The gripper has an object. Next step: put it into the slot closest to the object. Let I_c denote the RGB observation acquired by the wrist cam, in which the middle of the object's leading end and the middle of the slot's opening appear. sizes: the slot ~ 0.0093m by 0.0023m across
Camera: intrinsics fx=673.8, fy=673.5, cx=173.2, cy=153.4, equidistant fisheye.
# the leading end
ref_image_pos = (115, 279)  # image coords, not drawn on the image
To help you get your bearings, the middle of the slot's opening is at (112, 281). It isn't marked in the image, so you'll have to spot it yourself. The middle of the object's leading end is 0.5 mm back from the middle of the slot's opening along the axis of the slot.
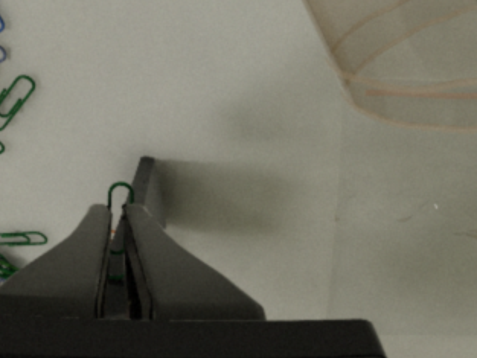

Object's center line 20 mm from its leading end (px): (117, 218)
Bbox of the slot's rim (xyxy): [95, 276, 128, 286]
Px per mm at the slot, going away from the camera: 2.8
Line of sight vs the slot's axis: 36°
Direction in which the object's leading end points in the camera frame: [-0.08, 0.92, 0.39]
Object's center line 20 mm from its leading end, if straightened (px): (102, 236)
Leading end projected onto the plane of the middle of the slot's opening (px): (115, 280)
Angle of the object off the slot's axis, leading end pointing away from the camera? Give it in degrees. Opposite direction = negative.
-18
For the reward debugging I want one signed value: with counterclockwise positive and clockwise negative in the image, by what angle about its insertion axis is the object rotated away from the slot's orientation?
14°
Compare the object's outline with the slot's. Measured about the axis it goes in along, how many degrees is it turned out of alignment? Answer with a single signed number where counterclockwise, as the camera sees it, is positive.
+14 degrees
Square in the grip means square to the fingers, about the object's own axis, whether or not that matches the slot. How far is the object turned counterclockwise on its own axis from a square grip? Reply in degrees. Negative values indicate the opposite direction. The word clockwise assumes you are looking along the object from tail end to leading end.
-1
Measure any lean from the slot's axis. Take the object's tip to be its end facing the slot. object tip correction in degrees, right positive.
16
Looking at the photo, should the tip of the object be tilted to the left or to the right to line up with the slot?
To the right.
